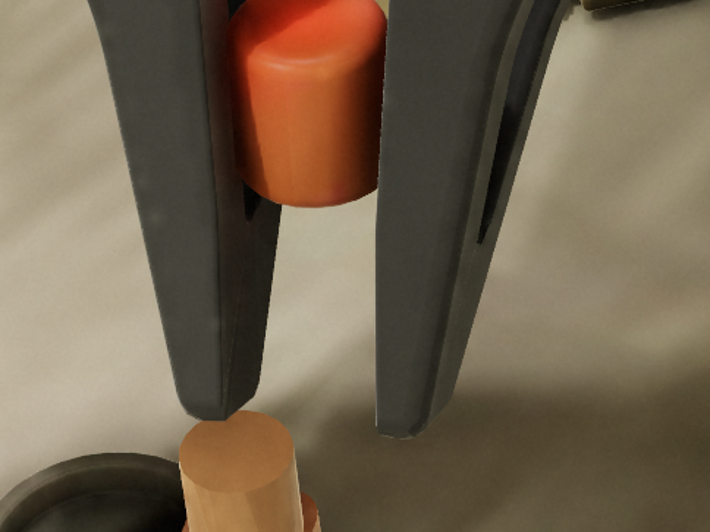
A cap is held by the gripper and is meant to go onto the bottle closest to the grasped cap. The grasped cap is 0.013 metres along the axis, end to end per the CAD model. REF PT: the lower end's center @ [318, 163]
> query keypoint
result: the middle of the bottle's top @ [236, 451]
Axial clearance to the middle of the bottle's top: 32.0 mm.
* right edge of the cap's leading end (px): [402, 154]
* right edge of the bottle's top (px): [293, 443]
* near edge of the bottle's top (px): [240, 493]
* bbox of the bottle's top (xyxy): [178, 410, 292, 493]
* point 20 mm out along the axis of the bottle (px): [211, 272]
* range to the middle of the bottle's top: 35.3 cm
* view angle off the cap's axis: 52°
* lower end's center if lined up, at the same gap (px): [195, 157]
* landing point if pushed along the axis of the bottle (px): [352, 457]
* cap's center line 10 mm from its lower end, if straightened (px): [307, 62]
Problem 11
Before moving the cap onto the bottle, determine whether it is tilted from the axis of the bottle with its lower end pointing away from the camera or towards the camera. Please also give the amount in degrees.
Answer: towards, 4°
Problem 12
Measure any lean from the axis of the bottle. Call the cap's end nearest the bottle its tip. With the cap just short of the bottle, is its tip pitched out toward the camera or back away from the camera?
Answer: Out toward the camera
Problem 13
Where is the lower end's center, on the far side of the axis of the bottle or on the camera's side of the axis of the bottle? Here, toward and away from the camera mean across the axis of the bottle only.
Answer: camera's side
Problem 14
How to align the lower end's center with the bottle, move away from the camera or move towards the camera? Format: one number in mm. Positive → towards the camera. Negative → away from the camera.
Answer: -2
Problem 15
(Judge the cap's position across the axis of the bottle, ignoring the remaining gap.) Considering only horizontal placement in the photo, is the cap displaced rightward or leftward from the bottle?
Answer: It's displaced rightward.
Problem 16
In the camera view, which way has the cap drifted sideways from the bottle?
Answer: To the right
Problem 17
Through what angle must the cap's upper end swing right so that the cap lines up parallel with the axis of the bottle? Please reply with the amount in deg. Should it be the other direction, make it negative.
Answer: -1
